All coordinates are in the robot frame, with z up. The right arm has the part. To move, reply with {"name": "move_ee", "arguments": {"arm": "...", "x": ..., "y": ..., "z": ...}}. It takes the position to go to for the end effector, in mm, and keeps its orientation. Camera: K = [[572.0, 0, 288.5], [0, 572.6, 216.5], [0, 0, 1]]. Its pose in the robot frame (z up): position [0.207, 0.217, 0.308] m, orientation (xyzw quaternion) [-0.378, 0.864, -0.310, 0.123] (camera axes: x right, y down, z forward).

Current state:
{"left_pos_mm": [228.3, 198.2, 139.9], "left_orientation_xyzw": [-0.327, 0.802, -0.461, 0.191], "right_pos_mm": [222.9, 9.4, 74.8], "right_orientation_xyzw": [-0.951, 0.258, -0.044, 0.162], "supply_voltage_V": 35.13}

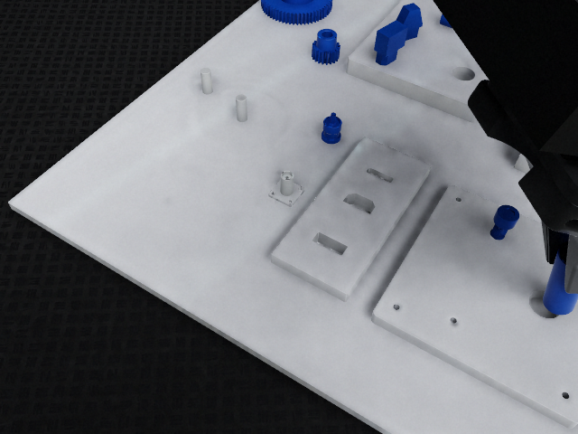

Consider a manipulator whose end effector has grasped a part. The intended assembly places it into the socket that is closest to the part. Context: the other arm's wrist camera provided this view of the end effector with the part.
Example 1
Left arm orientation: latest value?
[-0.327, 0.802, -0.461, 0.191]

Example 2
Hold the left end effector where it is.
{"name": "move_ee", "arguments": {"arm": "left", "x": 228.3, "y": 198.2, "z": 139.9}}

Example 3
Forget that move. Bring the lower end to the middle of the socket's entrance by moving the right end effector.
{"name": "move_ee", "arguments": {"arm": "right", "x": 227.3, "y": 12.2, "z": 70.2}}
